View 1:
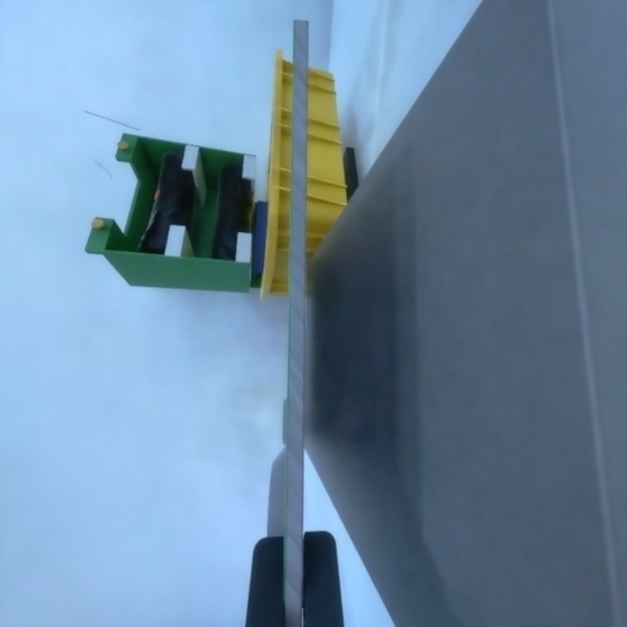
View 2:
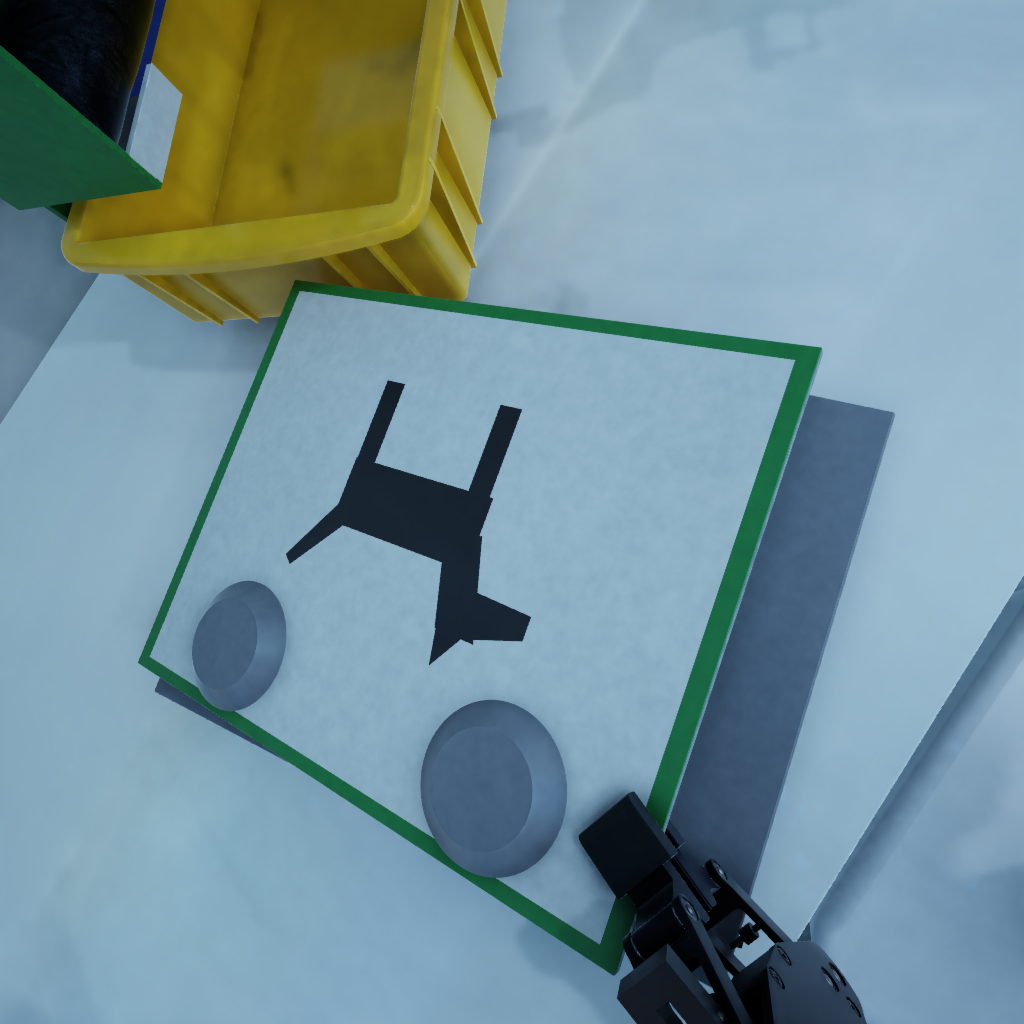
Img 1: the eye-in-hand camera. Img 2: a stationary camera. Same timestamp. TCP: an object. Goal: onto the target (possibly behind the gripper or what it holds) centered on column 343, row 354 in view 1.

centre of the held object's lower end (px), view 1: (298, 348)
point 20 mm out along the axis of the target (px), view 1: (311, 353)
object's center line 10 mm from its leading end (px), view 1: (282, 347)
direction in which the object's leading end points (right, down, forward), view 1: [1.00, 0.01, 0.07]
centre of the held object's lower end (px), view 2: (418, 538)
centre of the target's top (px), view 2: (476, 569)
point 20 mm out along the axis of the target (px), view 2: (456, 561)
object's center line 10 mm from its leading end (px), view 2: (402, 532)
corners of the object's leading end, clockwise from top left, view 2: (301, 284), (823, 353), (619, 972), (145, 663)
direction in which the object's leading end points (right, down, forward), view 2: [0.44, 0.25, 0.86]
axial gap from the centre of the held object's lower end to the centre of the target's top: 25.8 mm
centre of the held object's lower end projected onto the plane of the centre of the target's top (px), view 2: (447, 550)
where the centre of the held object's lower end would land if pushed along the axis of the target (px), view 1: (336, 348)

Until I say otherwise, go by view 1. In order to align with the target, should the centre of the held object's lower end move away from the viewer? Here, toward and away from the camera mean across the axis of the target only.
no

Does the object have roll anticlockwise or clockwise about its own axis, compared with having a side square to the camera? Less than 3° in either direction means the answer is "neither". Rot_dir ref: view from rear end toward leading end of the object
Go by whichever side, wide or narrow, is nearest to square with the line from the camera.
neither

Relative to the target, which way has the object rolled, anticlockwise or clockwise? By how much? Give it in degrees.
1° clockwise

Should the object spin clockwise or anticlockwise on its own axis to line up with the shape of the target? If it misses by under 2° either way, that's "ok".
ok

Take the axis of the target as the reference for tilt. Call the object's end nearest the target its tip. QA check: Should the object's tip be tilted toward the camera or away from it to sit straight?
The tip should be tilted 9° away from the camera.

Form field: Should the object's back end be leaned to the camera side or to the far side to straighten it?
The back end should be leaned 9° to the camera side.

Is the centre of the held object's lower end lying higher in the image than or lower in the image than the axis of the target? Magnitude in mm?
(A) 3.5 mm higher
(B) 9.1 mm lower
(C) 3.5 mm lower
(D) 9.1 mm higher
A

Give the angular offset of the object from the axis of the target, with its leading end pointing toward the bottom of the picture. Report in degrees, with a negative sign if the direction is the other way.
-1

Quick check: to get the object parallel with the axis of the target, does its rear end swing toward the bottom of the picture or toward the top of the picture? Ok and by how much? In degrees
1° up

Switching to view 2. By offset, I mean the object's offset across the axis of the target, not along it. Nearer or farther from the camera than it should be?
farther

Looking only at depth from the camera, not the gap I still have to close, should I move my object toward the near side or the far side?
Toward the near side.

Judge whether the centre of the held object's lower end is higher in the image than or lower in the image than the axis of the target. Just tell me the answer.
higher

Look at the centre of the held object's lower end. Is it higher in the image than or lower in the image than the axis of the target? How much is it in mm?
2.7 mm higher
